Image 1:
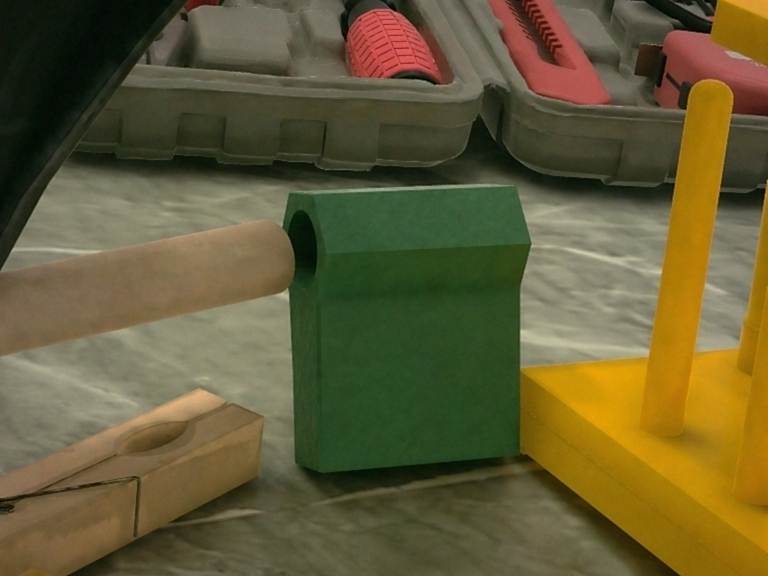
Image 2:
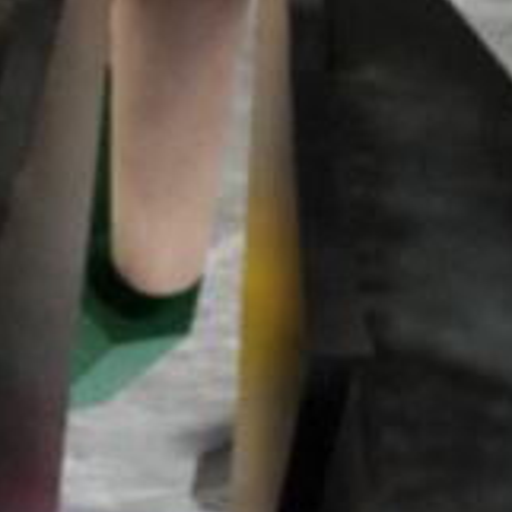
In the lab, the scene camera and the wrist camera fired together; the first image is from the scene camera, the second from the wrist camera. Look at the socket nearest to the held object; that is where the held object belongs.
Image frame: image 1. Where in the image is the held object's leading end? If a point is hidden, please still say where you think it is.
(270, 256)

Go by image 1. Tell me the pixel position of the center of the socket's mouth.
(302, 249)

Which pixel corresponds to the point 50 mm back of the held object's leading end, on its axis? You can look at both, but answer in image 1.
(55, 302)

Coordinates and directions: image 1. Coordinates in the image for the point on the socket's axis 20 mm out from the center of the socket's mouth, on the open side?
(204, 254)

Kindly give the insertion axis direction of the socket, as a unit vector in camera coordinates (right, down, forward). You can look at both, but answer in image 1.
[0.91, -0.05, 0.40]

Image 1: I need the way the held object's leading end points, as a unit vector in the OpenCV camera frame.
[0.74, -0.17, 0.64]

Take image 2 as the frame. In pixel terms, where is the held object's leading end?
(160, 251)

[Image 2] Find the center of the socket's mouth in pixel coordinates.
(134, 273)

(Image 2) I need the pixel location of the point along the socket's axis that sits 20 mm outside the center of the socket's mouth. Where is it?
(181, 223)

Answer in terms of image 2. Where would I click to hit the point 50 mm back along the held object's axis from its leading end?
(175, 72)

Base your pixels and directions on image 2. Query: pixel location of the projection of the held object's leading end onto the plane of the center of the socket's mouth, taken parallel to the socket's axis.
(148, 264)

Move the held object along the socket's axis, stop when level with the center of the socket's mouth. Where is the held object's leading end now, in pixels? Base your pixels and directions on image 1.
(297, 255)

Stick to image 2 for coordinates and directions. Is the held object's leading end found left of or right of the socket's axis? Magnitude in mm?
Right, 2.1 mm

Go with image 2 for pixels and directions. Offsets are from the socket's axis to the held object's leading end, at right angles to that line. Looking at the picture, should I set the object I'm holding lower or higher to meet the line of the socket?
lower

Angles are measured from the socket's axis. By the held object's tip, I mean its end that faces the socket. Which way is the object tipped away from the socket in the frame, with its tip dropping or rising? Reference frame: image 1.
rising

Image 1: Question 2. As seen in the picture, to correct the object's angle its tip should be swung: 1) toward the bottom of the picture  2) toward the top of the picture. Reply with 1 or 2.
1

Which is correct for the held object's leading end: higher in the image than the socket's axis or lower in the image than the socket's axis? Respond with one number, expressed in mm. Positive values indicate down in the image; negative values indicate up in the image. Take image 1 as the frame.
1.0
